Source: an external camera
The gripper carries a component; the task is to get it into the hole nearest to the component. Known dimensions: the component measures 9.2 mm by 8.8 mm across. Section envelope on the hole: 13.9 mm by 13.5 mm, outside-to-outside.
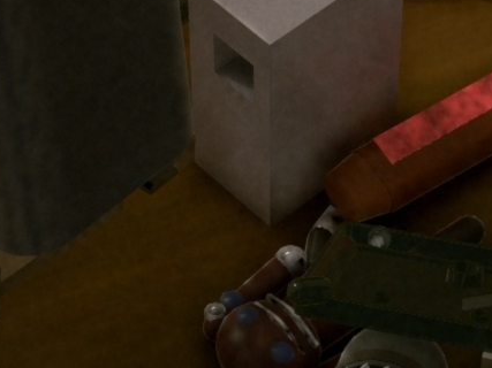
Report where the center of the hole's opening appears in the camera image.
[233, 68]
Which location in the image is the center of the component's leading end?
[180, 137]
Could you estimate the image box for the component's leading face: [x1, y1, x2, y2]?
[164, 113, 196, 161]
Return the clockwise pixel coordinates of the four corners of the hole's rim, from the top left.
[213, 33], [253, 65], [253, 104], [214, 71]
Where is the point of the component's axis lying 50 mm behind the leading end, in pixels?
[26, 243]
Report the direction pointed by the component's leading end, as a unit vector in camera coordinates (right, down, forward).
[0.66, -0.46, 0.60]
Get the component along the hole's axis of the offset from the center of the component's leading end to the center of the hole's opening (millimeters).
20 mm
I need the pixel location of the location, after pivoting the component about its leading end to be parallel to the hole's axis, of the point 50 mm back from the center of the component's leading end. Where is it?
[11, 253]
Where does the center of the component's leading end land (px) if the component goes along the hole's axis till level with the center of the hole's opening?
[244, 93]
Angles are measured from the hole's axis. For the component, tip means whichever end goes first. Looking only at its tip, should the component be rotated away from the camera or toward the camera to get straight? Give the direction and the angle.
Toward the camera, 11°
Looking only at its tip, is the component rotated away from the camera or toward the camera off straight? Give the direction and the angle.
Away from the camera, 11°
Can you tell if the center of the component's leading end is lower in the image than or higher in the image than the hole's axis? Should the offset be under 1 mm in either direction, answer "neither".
lower
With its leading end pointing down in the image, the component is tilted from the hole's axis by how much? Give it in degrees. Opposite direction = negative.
0
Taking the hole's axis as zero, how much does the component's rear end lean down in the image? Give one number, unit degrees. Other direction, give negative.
0
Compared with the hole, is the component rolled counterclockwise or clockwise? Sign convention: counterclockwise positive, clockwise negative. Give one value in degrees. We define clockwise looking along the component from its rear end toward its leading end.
2
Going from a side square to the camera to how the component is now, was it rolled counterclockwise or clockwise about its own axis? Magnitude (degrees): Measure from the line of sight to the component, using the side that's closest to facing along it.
counterclockwise, 36°
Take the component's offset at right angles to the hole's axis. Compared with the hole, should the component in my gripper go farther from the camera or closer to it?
It should go closer to the camera.
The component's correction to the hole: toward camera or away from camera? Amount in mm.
Toward camera, 3 mm.
